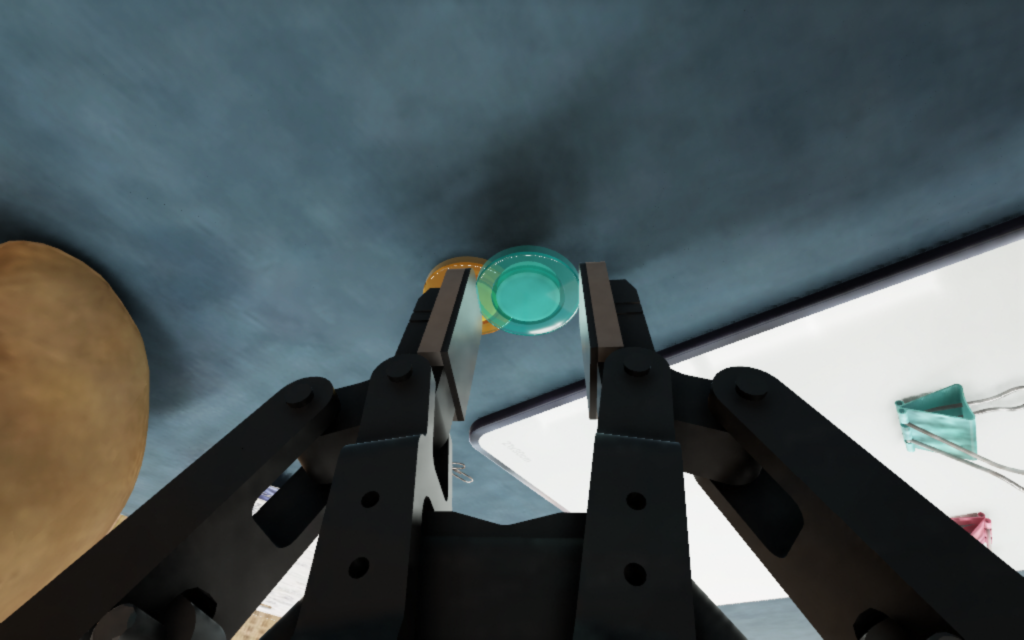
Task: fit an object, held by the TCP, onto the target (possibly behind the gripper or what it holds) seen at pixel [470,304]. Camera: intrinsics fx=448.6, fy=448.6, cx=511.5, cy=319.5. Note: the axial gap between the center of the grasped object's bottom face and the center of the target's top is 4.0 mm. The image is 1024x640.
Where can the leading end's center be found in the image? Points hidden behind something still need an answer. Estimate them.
[528, 286]
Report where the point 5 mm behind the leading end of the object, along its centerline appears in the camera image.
[528, 297]
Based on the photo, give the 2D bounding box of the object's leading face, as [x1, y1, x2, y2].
[476, 242, 580, 323]
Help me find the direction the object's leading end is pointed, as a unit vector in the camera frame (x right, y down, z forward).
[0.05, -0.68, 0.73]
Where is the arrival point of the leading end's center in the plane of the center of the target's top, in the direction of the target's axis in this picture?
[528, 277]
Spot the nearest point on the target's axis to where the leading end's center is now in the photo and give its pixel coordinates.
[468, 313]
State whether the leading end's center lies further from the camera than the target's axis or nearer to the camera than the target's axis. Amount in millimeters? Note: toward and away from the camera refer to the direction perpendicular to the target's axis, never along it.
13.5 mm nearer
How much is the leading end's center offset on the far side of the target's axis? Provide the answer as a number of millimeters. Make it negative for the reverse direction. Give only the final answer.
-13.5
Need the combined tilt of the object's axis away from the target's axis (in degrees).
1
